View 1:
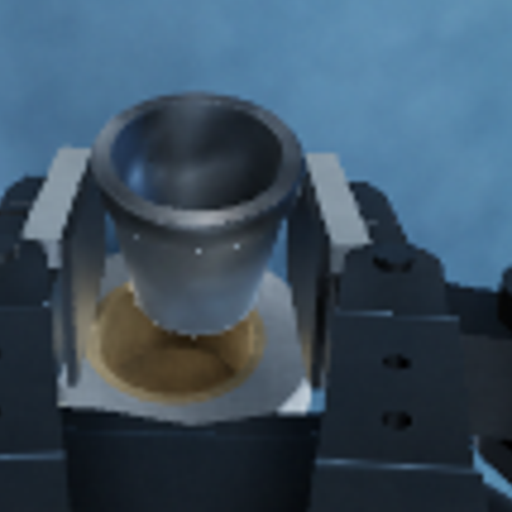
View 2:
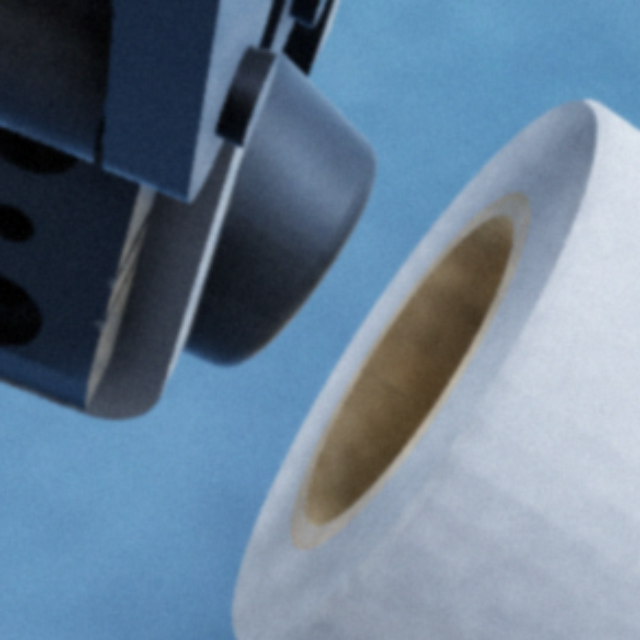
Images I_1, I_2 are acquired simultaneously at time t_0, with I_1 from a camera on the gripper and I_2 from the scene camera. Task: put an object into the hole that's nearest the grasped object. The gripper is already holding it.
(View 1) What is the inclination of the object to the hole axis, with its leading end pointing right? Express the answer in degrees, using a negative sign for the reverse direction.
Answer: 0

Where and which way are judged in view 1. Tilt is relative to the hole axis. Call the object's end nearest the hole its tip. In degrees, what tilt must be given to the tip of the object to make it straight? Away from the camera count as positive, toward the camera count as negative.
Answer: -3°

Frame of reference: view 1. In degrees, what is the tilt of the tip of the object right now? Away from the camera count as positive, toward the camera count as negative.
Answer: +3°
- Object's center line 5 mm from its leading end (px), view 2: (251,225)
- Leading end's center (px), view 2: (305,263)
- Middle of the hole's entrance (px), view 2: (407,369)
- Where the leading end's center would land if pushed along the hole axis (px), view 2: (418,337)
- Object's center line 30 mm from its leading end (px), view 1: (197,158)
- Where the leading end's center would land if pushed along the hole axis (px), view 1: (195,335)
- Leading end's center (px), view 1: (195,293)
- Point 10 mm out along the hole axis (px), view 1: (174,295)
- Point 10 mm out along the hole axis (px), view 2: (298,298)
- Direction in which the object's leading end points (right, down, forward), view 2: [0.78, 0.53, 0.33]
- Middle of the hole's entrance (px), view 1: (174,335)
